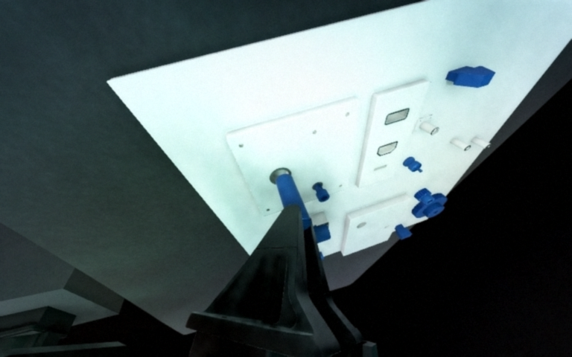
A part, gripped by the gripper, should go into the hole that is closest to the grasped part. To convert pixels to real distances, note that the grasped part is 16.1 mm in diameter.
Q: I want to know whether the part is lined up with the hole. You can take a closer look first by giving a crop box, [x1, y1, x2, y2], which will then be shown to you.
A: [220, 130, 320, 230]
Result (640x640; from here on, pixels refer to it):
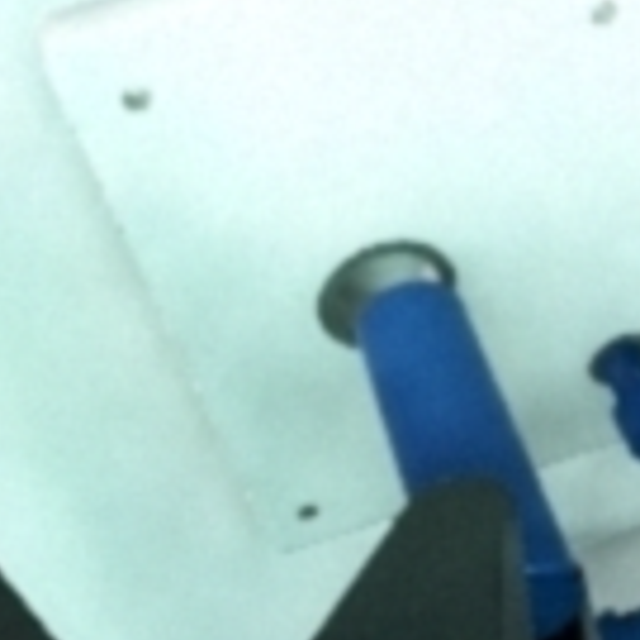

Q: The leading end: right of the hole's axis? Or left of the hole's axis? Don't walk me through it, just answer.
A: right

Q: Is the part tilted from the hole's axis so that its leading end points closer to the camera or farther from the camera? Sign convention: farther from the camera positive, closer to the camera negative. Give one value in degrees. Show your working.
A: If it were straight, the part would be seen about 46° from end-on
It's seen about 45° from end-on
Its back end leans 46 - 45 = 1° closer to the camera, so its leading end points farther from the camera
=> 1

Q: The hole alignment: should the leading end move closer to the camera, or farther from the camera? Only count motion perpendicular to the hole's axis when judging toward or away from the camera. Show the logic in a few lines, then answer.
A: Leading end at [410, 320], hole at [388, 298]
Gap along the axis ≈ 11.9 mm
Pushed straight in, it lands at [389, 267]
Its miss has a component of 27.7 px closer to the camera
Scale that way ≈ 4.81 px/mm
Offset = 27.7 / 4.81 = 5.8 mm
=> farther
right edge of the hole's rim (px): [440, 277]
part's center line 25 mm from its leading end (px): [458, 451]
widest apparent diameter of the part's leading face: 113 px
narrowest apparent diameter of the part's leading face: 80 px
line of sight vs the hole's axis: 44°
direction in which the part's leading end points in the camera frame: [-0.25, -0.65, 0.72]
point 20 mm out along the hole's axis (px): [422, 390]
